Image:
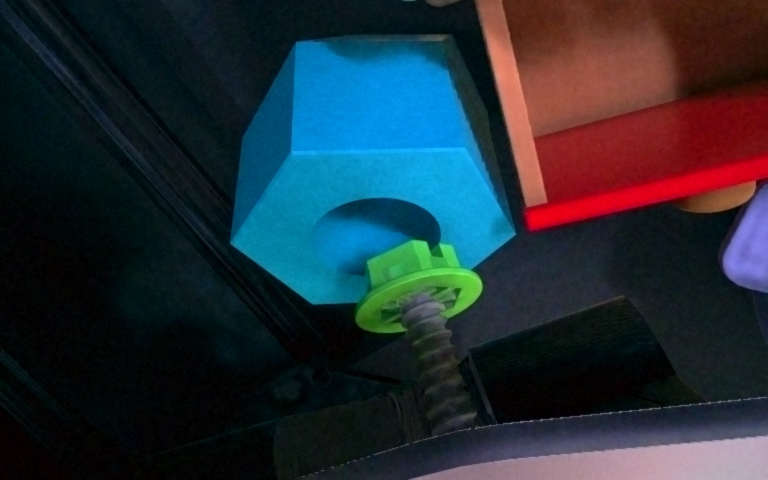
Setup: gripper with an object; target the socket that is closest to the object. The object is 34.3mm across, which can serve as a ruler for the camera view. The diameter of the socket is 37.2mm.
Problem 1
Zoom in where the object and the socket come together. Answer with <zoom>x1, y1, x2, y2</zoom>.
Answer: <zoom>230, 60, 650, 480</zoom>
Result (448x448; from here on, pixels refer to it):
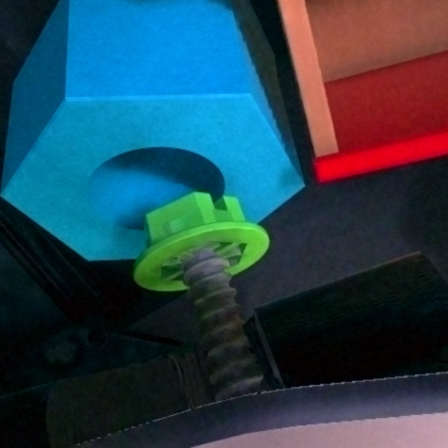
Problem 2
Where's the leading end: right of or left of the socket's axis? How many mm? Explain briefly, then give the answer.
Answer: Leading end at (188, 217), socket at (155, 192)
Gap along the axis ≈ 9.7 mm
Pushed straight in, it lands at (185, 187)
Its miss has a component of 30.6 px right
Scale that way ≈ 3.77 px/mm
Offset = 30.6 / 3.77 = 8.1 mm
Answer: Right, 8.1 mm
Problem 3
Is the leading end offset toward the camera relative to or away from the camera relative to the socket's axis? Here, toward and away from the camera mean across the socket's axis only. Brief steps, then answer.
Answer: Leading end at (188, 217), socket at (155, 192)
Gap along the axis ≈ 9.7 mm
Pushed straight in, it lands at (185, 187)
Its miss has a component of 3.0 px toward the camera
Scale that way ≈ 2.23 px/mm
Offset = 3.0 / 2.23 = 1.3 mm
Answer: Toward
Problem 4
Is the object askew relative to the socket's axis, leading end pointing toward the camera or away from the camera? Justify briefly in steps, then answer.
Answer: If it were straight, the object would be seen about 56° from end-on
It's seen about 64° from end-on
Its tail end leans 64 - 56 = 8° away from the camera, so its leading end points toward the camera
Answer: Toward
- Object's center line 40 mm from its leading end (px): (234, 372)
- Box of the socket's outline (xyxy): [84, 147, 224, 230]
